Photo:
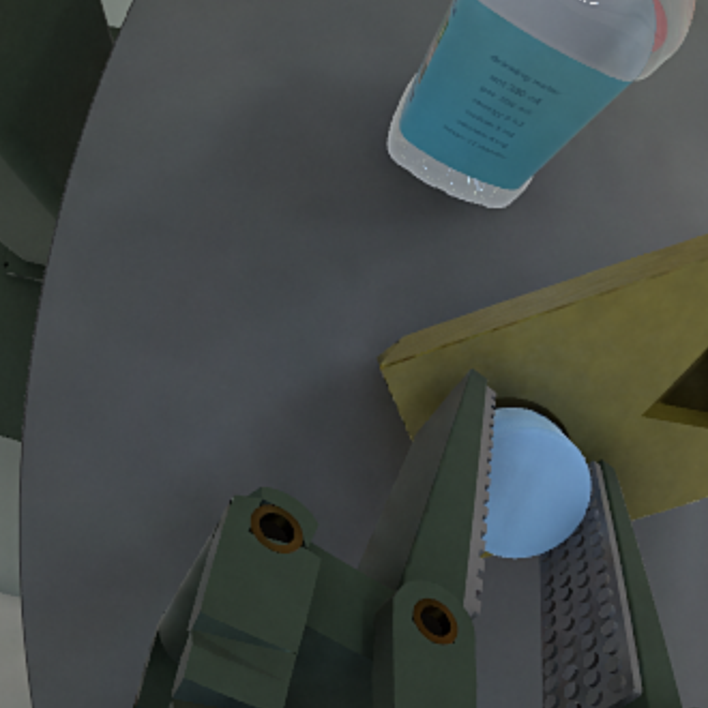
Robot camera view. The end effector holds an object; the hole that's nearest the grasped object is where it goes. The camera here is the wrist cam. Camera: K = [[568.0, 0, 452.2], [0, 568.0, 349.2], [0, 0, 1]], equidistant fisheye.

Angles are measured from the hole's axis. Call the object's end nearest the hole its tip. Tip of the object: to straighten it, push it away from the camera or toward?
Toward

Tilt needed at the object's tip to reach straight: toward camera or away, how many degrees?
Toward, 13°

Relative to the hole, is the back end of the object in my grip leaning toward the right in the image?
Yes
